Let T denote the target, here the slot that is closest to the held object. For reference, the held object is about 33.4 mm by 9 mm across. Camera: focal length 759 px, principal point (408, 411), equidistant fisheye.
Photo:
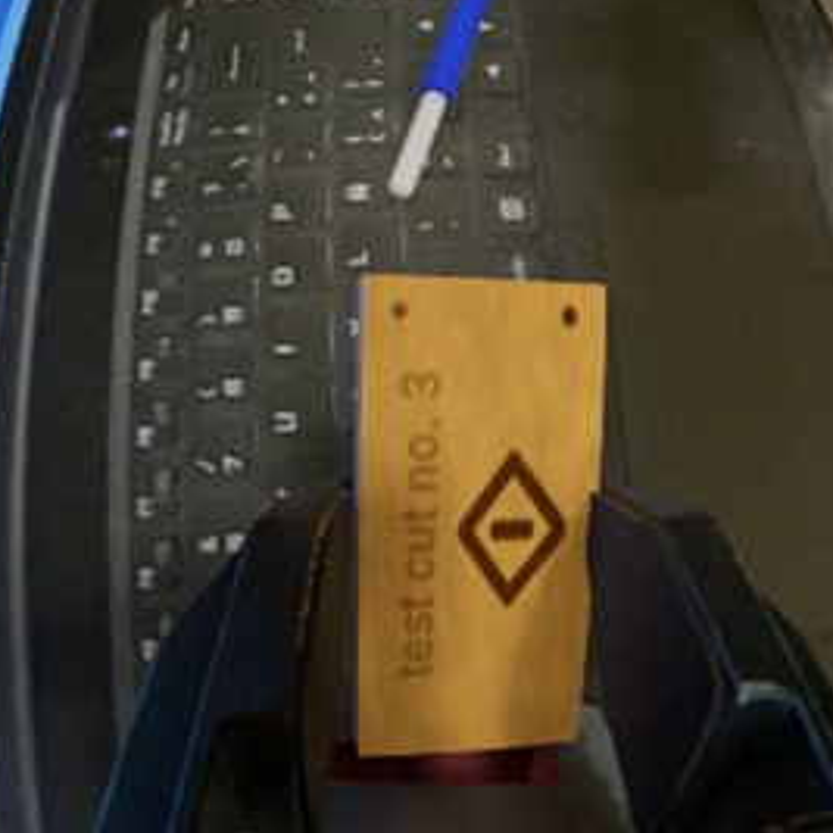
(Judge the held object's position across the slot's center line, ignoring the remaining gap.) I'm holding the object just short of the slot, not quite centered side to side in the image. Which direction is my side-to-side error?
Rightward.
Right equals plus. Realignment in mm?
-5.1 mm
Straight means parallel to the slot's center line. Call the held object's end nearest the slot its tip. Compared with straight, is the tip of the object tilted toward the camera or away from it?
The tip is tilted 2° toward the camera.
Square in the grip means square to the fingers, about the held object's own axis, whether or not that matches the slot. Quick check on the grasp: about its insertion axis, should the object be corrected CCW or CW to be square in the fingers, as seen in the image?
CW
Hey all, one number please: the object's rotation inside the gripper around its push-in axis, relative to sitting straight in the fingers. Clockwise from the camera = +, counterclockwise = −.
-9°
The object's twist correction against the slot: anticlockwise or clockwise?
The twist correction is clockwise.
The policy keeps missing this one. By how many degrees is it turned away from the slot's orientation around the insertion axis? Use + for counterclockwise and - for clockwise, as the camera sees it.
7°
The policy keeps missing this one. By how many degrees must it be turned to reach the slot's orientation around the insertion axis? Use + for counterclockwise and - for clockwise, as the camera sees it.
-7°
